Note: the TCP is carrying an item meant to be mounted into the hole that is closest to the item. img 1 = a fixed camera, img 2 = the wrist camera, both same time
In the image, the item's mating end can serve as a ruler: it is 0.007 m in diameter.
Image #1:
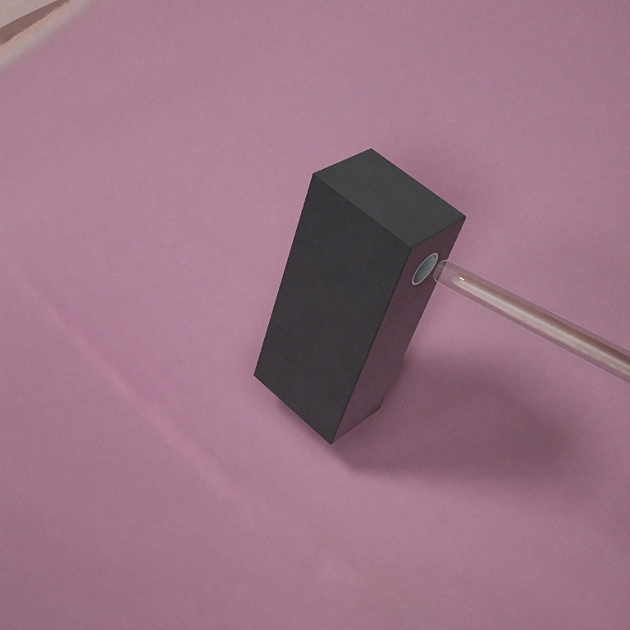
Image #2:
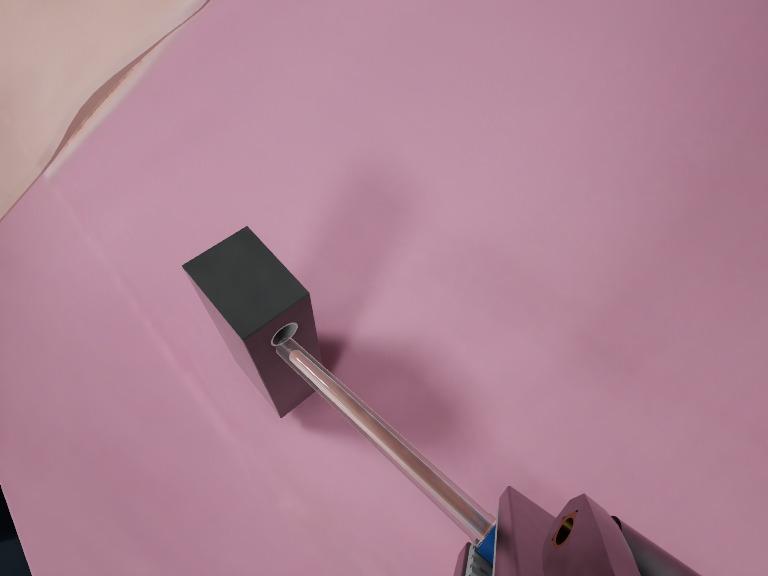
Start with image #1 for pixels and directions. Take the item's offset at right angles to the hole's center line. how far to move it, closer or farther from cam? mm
farther, 6 mm

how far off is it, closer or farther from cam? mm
closer, 6 mm

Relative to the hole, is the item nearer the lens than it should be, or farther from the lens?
Nearer

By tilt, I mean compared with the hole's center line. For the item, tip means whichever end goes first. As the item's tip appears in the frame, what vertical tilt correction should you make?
Tip tilted up

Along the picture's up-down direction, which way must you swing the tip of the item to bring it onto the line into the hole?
Upward

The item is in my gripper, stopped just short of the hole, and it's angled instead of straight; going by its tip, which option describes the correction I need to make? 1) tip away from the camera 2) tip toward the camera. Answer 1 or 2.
2

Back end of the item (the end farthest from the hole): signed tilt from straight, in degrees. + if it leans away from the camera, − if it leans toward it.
-2°

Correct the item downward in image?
Yes

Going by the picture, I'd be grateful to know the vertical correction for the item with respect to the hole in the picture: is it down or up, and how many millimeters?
Down, 2 mm

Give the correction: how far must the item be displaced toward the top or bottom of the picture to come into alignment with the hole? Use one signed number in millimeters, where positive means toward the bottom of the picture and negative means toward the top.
+2 mm
